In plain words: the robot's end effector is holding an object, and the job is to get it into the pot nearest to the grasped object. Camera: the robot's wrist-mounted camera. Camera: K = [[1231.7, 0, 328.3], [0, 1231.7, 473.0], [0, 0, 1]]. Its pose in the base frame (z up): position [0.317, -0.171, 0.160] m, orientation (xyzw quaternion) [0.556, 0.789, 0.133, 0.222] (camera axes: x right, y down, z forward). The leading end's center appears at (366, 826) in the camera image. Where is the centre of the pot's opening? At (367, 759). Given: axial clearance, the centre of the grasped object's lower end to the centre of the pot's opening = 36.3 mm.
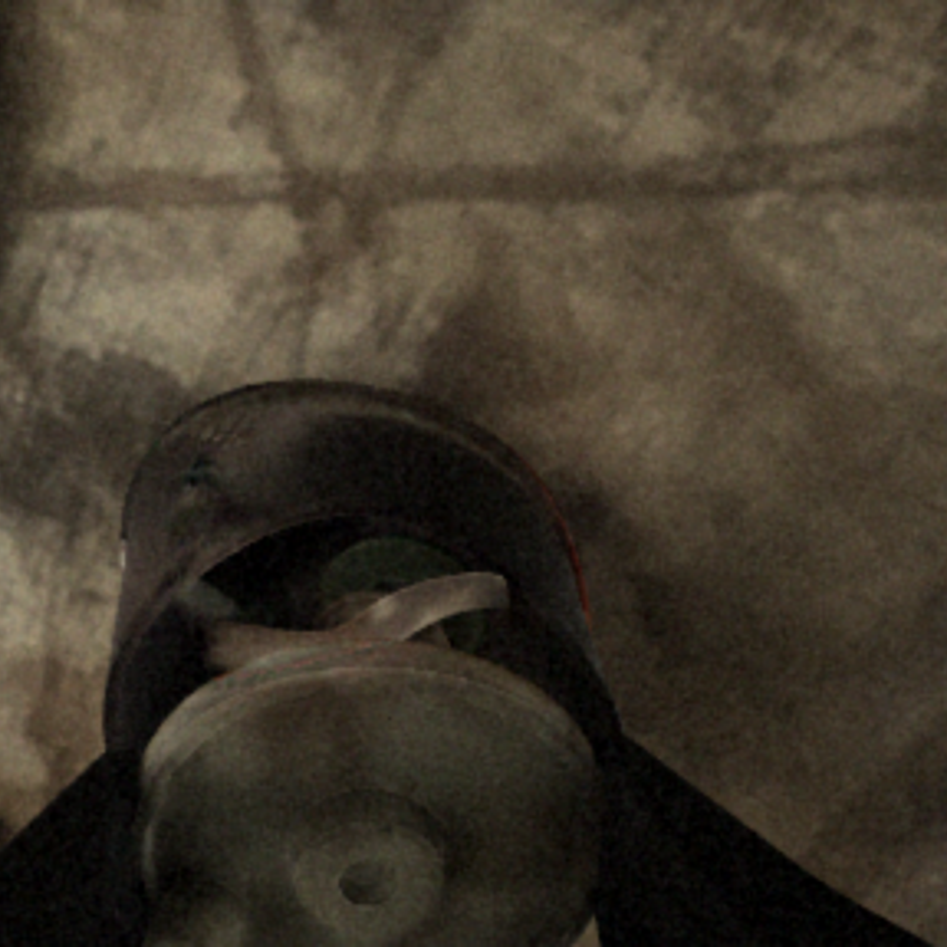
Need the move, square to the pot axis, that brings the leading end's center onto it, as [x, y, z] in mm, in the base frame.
[24.5, 1.1, 0.0]
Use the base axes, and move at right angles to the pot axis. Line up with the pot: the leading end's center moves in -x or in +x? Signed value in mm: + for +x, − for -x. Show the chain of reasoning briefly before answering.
Move right ≈ -1.7 mm, along [-0.11, 0.99, 0.00]
Move away from the camera ≈ 24.4 mm, along [0.99, 0.11, 0.00]
x: -1.7 × -0.11 + 24.4 × 0.99 = 24.3 mm
Answer: 24.3
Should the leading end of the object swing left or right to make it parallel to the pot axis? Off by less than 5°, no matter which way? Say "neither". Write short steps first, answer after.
Leading end at (366, 826)
10 mm back along its center line: (372, 904)
If it were straight, that would be at (345, 907)
The difference has a component of 25.2 px right
At about 11.63 px/mm, that's 25.2 / 11.63 = 2.2 mm
Its back end leans asin(2.2 / 10) = 13° that way, so its leading end points left
Answer: right
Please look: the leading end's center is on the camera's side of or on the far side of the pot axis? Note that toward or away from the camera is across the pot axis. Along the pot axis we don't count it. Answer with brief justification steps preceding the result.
Leading end at (366, 826), pot at (367, 759)
Gap along the axis ≈ 36.3 mm
Pushed straight in, it lands at (419, 611)
Its miss has a component of 156.0 px towards the camera
Scale that way ≈ 6.38 px/mm
Offset = 156.0 / 6.38 = 24.5 mm
Answer: camera's side
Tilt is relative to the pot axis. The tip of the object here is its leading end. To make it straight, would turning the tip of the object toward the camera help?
Yes
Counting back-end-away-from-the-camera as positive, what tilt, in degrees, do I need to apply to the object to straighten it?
6 degrees
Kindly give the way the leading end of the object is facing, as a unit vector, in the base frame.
[0.13, -0.20, -0.97]
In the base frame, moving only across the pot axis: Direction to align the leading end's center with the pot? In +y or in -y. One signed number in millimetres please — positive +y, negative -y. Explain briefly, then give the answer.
Move right ≈ -1.7 mm, along [-0.11, 0.99, 0.00]
Move away from the camera ≈ 24.4 mm, along [0.99, 0.11, 0.00]
y: -1.7 × 0.99 + 24.4 × 0.11 = 1.0 mm
Answer: 1.0
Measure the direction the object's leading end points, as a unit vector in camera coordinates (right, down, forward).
[-0.03, -0.41, 0.91]
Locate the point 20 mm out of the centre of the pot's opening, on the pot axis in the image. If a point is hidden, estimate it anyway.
(336, 873)
